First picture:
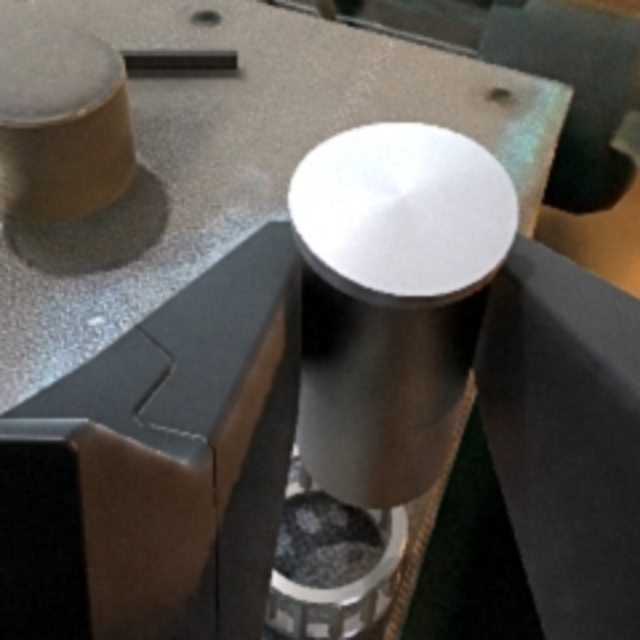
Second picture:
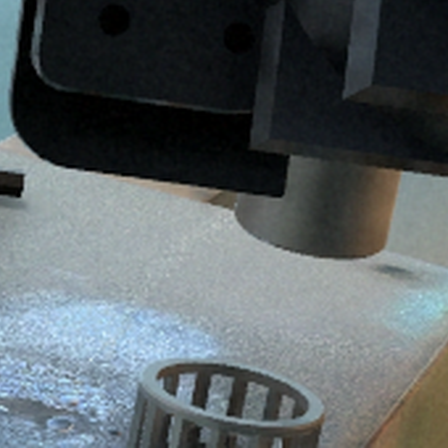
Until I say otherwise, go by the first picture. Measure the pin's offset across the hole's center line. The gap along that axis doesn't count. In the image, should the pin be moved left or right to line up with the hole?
Left
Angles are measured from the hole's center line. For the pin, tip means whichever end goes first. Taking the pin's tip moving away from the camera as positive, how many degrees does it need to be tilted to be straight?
-3°
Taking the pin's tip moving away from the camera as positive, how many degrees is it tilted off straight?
3°
